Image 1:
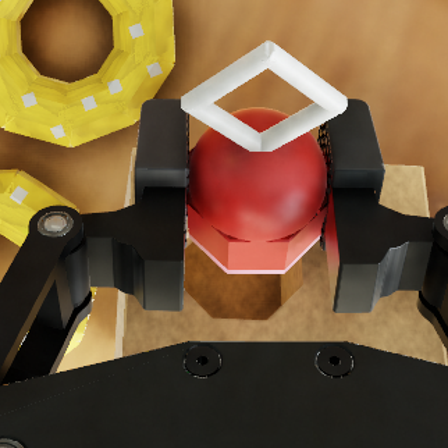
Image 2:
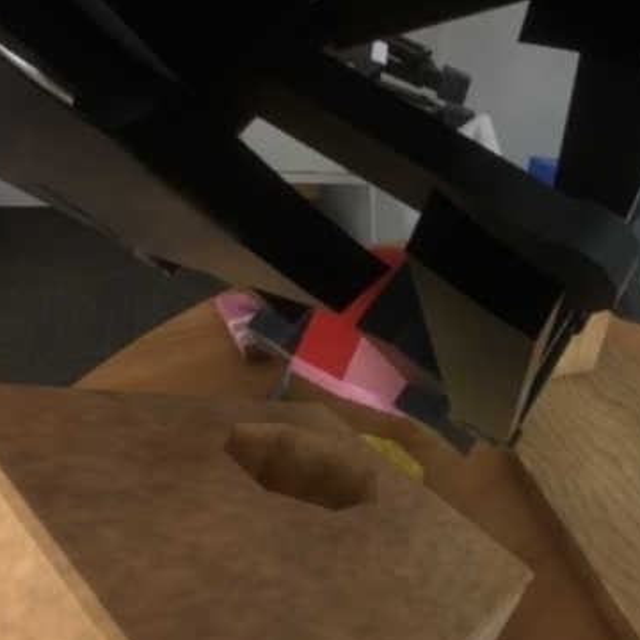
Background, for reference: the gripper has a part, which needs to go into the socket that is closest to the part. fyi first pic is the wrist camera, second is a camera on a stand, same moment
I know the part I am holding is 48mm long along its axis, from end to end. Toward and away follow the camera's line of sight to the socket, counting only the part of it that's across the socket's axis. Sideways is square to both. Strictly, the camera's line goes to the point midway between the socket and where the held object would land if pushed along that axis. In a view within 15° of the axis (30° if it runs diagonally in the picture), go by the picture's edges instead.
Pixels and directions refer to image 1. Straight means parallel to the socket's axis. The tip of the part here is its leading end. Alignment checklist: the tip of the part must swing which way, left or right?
left
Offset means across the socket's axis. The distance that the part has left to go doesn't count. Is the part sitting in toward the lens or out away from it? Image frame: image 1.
out
